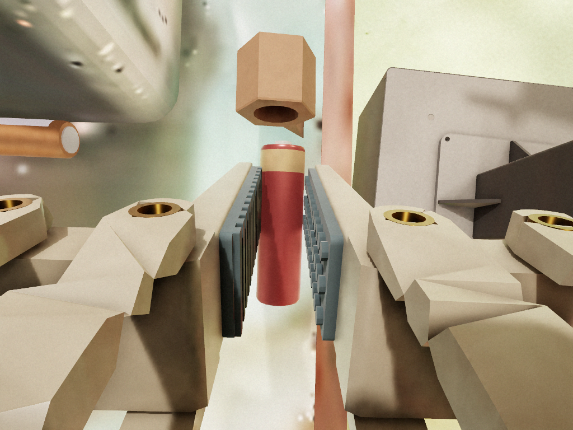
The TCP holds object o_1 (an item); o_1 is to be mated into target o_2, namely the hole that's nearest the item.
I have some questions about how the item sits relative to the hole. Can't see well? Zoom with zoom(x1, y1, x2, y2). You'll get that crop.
zoom(130, 60, 450, 380)
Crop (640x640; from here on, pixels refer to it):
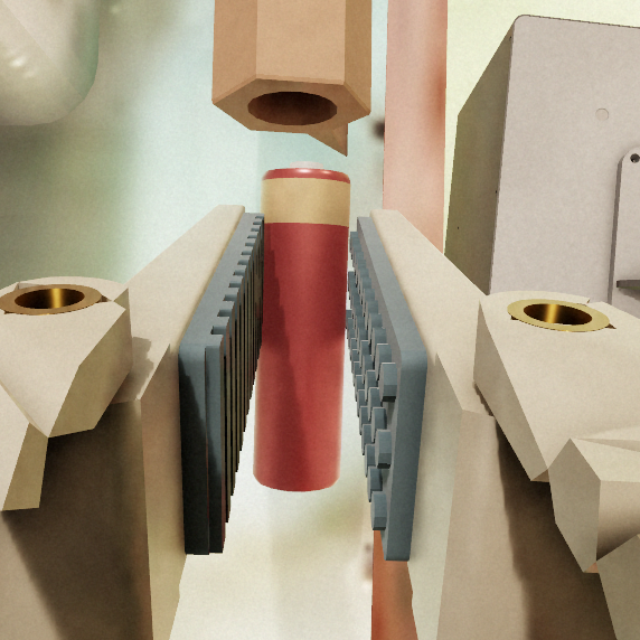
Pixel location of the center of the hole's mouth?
(292, 109)
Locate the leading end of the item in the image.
(306, 164)
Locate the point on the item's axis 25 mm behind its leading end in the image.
(301, 324)
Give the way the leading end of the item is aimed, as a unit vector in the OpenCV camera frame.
[0.03, -1.00, -0.05]
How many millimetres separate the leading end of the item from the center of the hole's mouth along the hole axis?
10.7 mm
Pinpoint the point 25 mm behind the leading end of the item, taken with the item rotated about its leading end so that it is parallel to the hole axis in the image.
(303, 324)
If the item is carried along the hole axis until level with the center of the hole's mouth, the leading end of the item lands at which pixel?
(307, 97)
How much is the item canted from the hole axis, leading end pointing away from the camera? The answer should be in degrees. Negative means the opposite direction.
-8
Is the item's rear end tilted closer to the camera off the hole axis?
No
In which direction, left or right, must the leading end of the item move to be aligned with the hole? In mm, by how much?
2.4 mm left
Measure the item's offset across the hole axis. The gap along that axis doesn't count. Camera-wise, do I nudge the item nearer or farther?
farther
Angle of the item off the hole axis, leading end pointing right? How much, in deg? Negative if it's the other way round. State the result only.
+1
